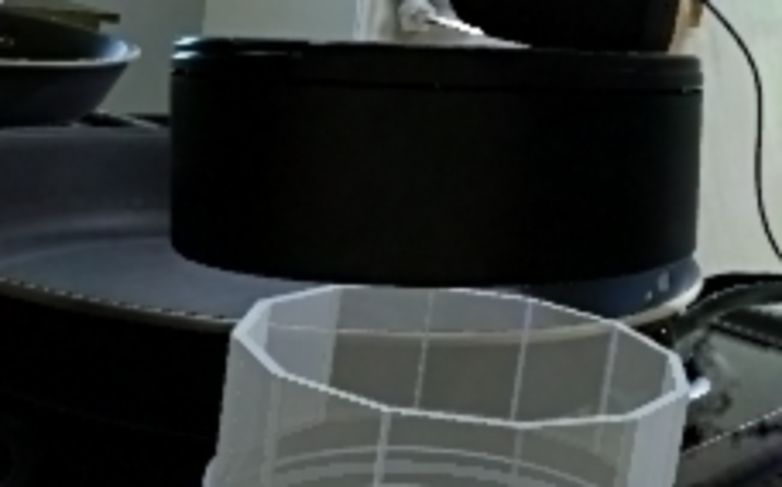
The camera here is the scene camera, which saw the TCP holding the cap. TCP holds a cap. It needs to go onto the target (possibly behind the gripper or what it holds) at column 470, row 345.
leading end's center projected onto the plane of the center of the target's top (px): (431, 334)
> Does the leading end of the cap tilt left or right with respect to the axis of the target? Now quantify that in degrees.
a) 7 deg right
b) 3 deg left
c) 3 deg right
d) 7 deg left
a
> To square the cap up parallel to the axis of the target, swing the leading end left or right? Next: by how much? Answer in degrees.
left, 7 deg
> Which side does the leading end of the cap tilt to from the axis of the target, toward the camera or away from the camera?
toward
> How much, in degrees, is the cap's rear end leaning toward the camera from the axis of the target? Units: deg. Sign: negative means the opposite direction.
-4
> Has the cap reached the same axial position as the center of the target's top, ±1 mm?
no
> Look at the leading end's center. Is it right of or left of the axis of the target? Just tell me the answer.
left
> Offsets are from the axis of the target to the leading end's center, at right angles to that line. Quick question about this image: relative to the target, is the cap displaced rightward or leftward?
It's displaced leftward.
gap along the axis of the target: 10 mm
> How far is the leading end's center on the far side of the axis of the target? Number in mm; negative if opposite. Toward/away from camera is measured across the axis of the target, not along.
2
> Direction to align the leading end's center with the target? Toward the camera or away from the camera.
toward
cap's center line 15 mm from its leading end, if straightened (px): (463, 109)
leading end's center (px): (444, 244)
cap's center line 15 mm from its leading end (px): (446, 107)
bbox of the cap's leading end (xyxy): [170, 212, 695, 290]
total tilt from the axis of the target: 8 deg
